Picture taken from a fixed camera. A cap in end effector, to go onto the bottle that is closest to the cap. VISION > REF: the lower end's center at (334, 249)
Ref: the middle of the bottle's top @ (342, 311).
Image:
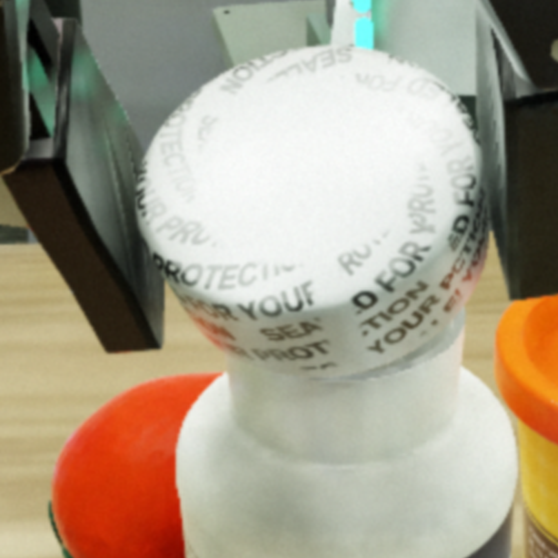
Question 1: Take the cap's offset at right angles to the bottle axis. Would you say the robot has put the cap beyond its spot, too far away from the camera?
No

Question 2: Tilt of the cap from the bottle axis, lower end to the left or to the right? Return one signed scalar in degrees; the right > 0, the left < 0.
+9

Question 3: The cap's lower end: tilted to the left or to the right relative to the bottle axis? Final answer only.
Right

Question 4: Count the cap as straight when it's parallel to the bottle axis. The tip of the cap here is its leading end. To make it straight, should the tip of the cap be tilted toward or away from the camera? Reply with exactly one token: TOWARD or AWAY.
TOWARD

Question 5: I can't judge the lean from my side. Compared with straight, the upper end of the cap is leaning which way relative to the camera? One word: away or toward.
toward
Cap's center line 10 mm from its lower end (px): (319, 200)
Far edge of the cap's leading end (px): (320, 135)
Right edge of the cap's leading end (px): (489, 231)
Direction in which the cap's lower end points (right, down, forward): [0.18, 0.60, 0.78]
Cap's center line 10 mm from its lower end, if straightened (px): (332, 176)
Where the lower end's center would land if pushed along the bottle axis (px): (336, 319)
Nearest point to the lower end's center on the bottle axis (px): (340, 243)
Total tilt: 27°
